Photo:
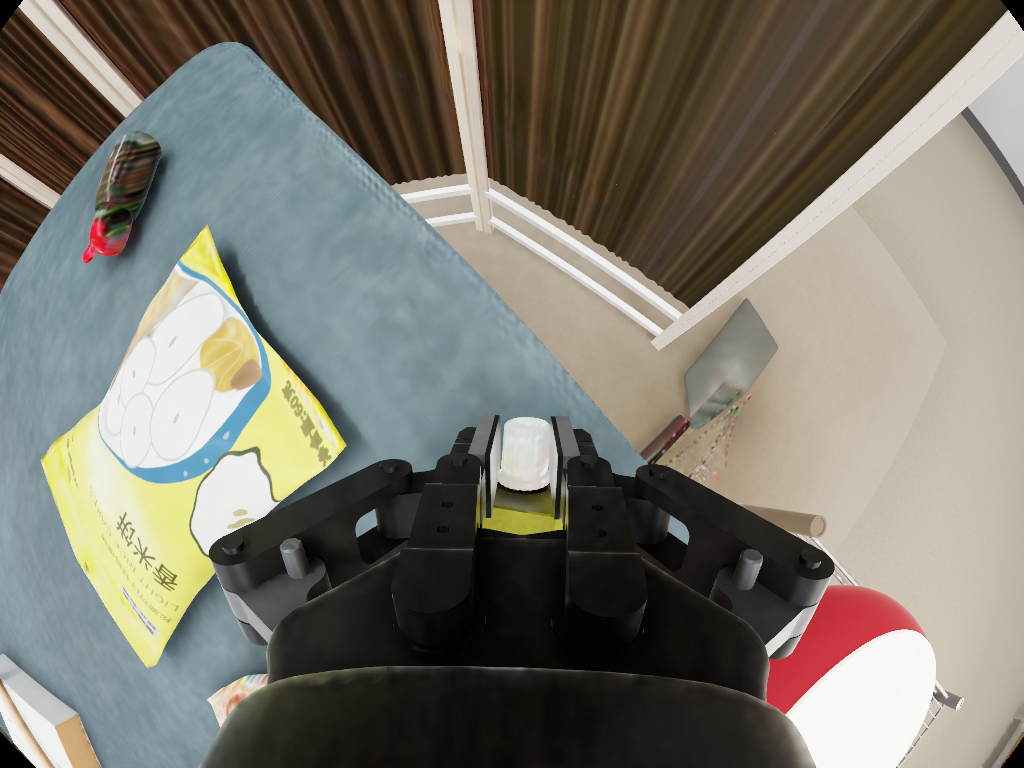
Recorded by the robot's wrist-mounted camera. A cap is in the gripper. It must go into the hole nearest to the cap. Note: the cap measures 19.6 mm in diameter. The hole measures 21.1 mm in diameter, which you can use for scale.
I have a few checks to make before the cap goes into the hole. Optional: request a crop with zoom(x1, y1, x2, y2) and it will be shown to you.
zoom(440, 400, 580, 540)
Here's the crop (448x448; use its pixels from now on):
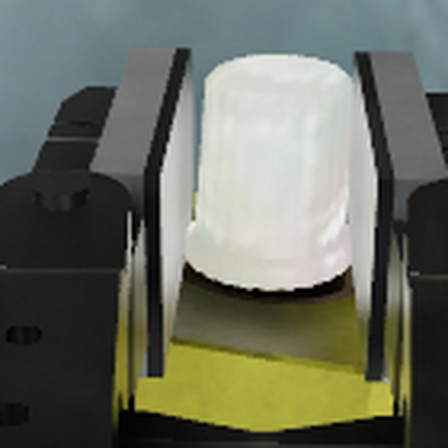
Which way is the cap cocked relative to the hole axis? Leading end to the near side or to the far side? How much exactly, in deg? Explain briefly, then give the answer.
If it were straight, the cap would be seen about 71° from end-on
It's seen about 66° from end-on
Its rear end leans 71 - 66 = 5° to the near side, so its leading end points to the far side
Answer: 5° to the far side
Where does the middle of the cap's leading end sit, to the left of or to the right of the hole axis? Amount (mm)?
0.5 mm right
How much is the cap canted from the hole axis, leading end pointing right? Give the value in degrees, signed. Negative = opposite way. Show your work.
Leading end at (268, 257)
20 mm back along its center line: (273, 93)
If it were straight, that would be at (290, 91)
The difference has a component of 16.7 px left
At about 8.92 px/mm, that's 16.7 / 8.92 = 1.9 mm
Its rear end leans asin(1.9 / 20) = 5° that way, so its leading end points right
Answer: 5
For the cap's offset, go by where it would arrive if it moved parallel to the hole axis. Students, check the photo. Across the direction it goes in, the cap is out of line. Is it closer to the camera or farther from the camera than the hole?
Closer
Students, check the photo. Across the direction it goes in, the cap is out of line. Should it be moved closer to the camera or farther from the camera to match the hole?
Farther
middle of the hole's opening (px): (263, 266)
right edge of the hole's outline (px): (351, 277)
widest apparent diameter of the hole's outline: 176 px
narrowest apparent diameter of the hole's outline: 58 px
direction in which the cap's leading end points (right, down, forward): [-0.02, 0.98, 0.19]
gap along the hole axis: 3.9 mm
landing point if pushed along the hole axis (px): (264, 288)
